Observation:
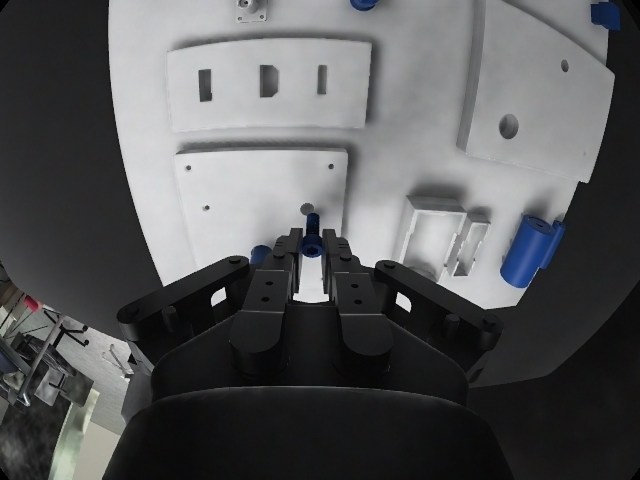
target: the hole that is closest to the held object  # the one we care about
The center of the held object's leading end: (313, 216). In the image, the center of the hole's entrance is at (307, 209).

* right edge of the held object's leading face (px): (319, 217)
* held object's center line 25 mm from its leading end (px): (312, 246)
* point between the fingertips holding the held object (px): (312, 248)
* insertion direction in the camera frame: [-0.02, -0.57, 0.82]
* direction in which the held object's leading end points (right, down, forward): [0.00, -0.76, 0.65]
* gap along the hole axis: 2.4 mm
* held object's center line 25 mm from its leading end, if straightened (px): (313, 238)
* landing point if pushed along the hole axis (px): (313, 215)

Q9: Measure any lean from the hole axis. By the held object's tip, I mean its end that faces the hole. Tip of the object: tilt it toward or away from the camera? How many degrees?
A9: Away, 14.6°

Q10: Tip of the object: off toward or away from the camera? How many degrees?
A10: Toward, 14.6°

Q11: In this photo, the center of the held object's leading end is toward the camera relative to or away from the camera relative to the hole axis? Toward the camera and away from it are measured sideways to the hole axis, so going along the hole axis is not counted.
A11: away
